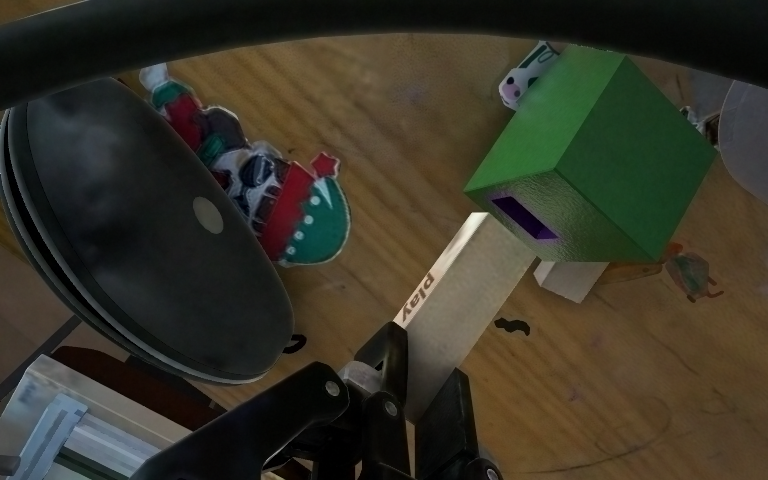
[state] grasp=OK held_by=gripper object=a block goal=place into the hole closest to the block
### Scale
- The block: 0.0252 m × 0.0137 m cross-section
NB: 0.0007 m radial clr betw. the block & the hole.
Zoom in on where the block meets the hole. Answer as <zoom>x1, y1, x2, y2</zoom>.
<zoom>270, 100, 580, 410</zoom>
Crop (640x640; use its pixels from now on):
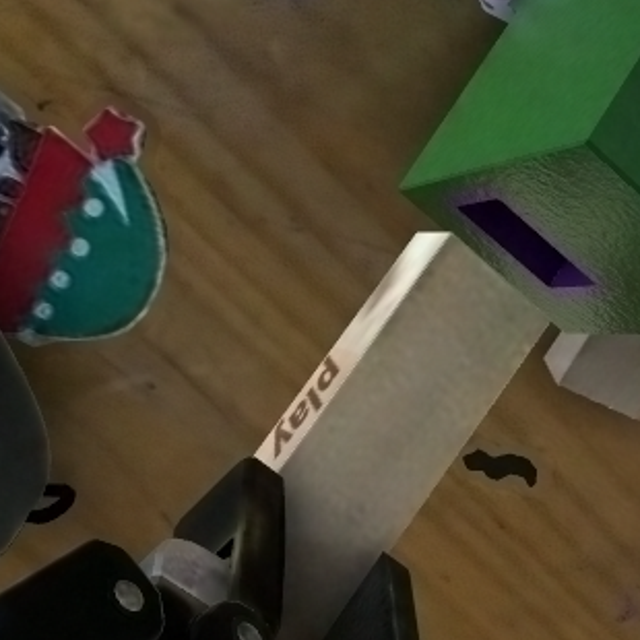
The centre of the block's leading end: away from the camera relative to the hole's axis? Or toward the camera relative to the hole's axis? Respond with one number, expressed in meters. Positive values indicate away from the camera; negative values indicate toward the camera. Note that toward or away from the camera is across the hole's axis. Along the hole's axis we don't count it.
-0.0141
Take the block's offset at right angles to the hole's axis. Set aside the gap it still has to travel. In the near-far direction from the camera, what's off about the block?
It's too near the camera.
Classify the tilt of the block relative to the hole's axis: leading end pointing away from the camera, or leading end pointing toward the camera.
toward
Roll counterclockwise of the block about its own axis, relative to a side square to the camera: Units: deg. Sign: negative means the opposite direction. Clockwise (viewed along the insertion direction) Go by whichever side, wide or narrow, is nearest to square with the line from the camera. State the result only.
-24.6
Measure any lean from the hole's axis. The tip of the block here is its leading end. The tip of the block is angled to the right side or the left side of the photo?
It is angled to the right side.
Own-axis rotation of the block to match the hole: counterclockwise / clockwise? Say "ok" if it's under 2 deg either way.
ok
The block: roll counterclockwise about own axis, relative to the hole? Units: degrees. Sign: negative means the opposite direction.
-0.5
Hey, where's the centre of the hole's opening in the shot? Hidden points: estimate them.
(525, 245)
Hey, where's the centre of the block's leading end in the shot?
(483, 274)
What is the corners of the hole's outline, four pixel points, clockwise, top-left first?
(455, 206), (498, 198), (597, 285), (549, 288)
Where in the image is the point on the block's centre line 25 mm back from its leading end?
(403, 387)
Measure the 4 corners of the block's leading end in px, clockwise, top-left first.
(416, 230), (452, 230), (553, 320), (512, 314)
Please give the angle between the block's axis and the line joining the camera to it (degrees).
74.2
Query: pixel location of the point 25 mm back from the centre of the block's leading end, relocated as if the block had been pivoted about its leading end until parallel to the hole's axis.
(410, 390)
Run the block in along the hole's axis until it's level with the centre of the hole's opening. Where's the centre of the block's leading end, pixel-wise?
(525, 210)
